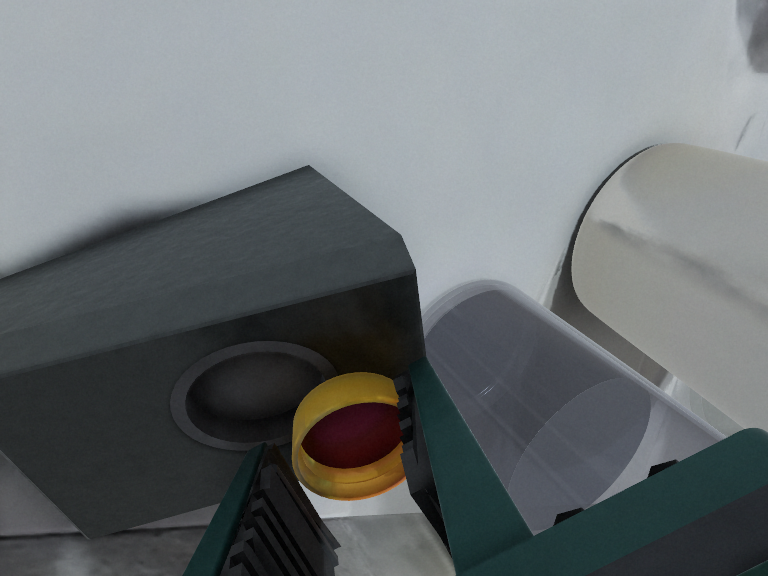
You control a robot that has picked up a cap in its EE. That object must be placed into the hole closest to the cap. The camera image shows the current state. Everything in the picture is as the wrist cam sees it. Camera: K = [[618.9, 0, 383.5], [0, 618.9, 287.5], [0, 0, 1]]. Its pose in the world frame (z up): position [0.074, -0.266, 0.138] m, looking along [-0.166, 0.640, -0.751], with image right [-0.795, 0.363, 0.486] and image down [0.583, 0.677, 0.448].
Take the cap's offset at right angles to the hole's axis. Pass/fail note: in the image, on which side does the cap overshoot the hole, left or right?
Right
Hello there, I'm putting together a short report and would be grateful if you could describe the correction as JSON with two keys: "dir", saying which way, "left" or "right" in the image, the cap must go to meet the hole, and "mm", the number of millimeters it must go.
{"dir": "left", "mm": 18.1}
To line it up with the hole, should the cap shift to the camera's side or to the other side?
the camera's side
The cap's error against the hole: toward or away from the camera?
Away
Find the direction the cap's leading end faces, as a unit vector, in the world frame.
[-0.25, 0.14, -0.96]
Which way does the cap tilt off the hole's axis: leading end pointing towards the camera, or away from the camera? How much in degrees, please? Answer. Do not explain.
away, 12°
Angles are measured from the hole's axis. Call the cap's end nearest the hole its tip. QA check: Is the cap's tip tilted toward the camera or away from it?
The tip is tilted 12° away from the camera.
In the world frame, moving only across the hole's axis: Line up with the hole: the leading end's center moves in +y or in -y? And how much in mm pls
-y, 12.7 mm
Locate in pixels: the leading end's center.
[352, 417]
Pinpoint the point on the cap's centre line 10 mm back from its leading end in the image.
[361, 451]
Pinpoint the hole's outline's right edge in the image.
[327, 386]
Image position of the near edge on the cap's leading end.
[346, 370]
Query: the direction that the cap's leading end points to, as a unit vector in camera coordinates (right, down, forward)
[-0.22, -0.48, 0.85]
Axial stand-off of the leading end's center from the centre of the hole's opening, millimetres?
3.7 mm
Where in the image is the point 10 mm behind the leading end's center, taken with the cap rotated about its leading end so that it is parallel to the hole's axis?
[362, 458]
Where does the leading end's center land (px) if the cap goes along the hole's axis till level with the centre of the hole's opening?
[349, 403]
